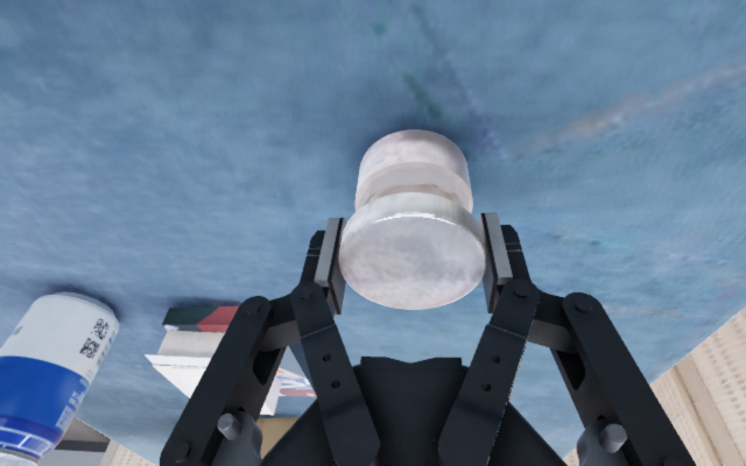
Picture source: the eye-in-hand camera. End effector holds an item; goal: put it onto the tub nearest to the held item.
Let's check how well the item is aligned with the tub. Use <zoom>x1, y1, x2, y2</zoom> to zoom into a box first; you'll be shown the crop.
<zoom>260, 80, 520, 340</zoom>
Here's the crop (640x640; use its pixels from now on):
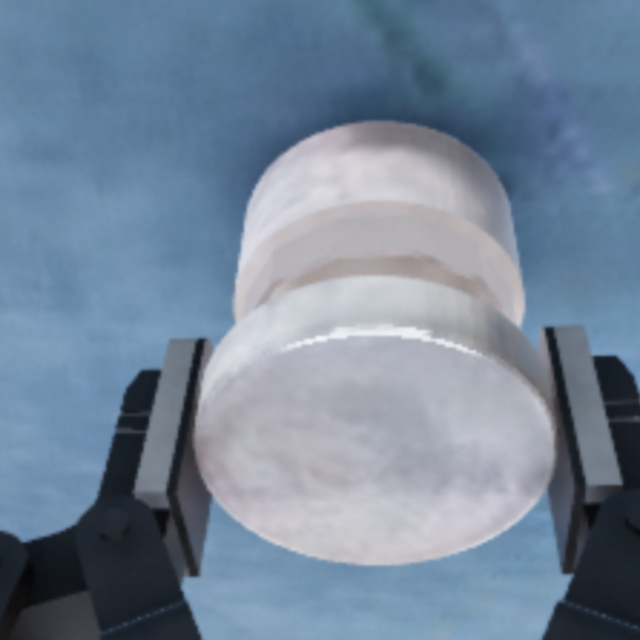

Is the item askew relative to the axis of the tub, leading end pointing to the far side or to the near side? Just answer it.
far side

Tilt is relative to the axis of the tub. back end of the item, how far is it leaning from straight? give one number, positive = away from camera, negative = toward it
-3°

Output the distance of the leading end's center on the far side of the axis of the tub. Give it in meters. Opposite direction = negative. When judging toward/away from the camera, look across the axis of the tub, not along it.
-0.0087

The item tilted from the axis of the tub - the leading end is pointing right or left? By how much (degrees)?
0°

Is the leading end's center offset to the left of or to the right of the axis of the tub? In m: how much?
left, 0.0008 m

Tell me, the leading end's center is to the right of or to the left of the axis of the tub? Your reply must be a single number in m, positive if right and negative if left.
-0.0008
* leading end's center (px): (373, 406)
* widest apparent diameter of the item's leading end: 348 px
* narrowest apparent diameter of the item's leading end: 239 px
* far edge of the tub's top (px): (377, 438)
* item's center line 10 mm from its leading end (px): (373, 450)
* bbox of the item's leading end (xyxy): [202, 272, 550, 512]
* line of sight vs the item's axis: 46°
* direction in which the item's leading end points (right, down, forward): [0.07, -0.70, 0.71]
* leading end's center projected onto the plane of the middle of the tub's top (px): (373, 319)
